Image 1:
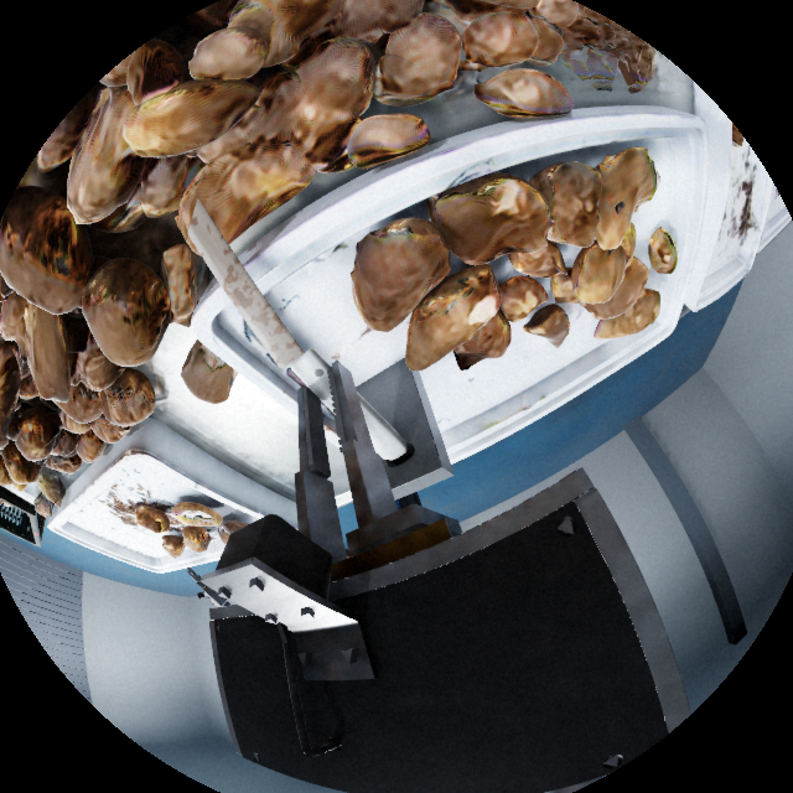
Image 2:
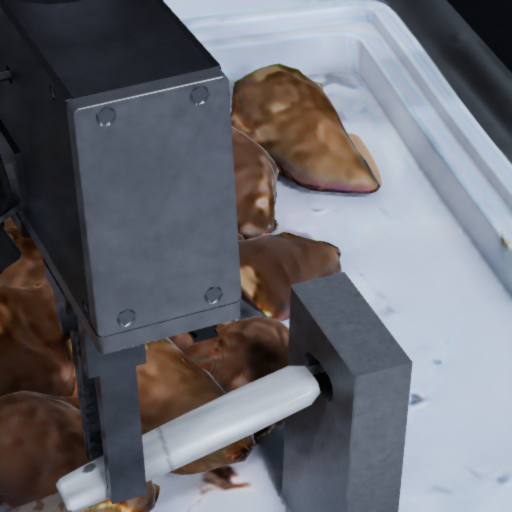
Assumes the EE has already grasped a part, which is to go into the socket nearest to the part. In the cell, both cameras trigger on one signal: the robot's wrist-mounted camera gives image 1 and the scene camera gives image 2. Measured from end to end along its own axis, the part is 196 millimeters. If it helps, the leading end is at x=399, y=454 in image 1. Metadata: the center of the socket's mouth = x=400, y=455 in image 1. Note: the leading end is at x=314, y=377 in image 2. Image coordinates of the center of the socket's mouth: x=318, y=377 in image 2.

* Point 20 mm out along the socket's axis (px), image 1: x=384, y=446
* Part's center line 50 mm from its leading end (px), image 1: x=354, y=410
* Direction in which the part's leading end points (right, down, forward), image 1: [0.54, 0.64, 0.55]
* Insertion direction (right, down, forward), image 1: [0.52, 0.45, 0.73]
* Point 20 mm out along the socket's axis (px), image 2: x=266, y=390
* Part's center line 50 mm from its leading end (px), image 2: x=185, y=438
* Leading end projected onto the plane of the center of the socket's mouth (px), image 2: x=318, y=376
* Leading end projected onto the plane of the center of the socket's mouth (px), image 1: x=400, y=455
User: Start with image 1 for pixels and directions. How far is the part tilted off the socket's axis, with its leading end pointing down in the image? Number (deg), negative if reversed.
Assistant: 11
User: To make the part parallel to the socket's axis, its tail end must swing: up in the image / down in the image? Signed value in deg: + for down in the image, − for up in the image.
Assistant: 11
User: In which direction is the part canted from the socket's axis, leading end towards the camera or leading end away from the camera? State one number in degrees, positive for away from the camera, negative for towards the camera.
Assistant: -11
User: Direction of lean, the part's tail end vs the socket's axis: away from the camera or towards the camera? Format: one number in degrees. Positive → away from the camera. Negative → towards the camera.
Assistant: 11
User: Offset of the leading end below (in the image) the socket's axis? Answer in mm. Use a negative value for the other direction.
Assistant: 0.1
